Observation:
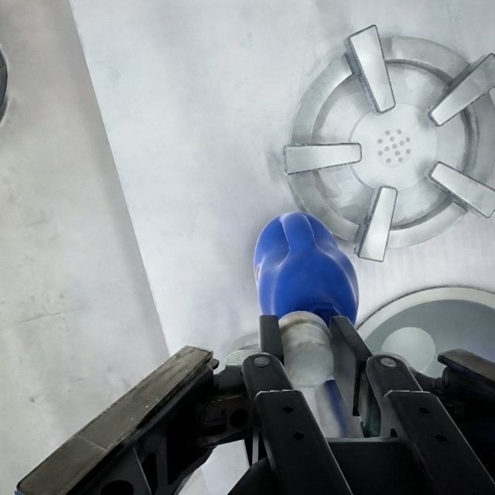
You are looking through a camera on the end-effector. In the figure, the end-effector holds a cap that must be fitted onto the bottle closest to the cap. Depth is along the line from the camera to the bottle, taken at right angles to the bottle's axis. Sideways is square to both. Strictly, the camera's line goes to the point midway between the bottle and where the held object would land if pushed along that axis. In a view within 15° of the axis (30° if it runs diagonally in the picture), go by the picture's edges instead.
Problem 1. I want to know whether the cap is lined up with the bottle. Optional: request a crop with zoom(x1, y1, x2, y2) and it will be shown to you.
zoom(200, 270, 370, 440)
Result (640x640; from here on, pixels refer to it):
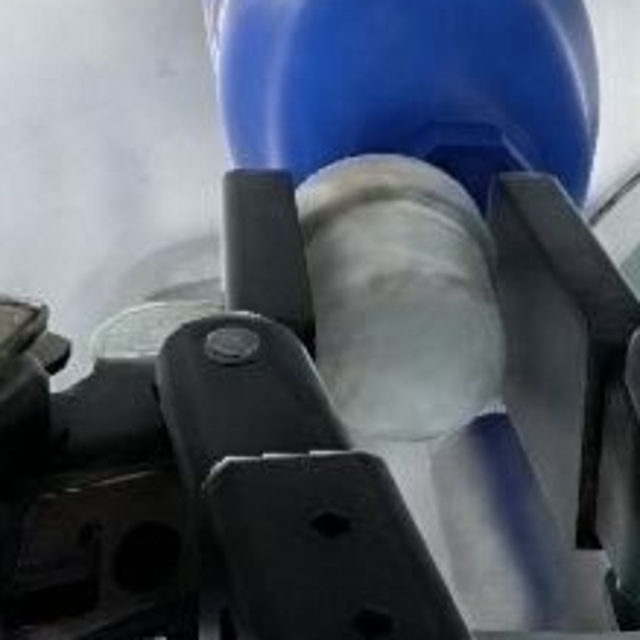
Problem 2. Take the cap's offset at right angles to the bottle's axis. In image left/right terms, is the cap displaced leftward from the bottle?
Yes
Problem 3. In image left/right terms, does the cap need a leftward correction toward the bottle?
No
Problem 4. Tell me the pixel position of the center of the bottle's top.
(466, 223)
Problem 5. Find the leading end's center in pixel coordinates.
(377, 254)
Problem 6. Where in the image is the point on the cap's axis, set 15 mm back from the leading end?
(396, 317)
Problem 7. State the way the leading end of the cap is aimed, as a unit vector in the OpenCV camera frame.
[-0.01, -0.22, 0.98]
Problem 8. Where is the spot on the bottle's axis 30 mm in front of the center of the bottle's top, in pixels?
(525, 353)
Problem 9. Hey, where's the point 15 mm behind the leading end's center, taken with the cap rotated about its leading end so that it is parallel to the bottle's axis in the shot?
(396, 317)
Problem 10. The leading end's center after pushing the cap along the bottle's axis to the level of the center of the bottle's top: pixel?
(374, 246)
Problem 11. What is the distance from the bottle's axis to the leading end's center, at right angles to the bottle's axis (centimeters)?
1.07
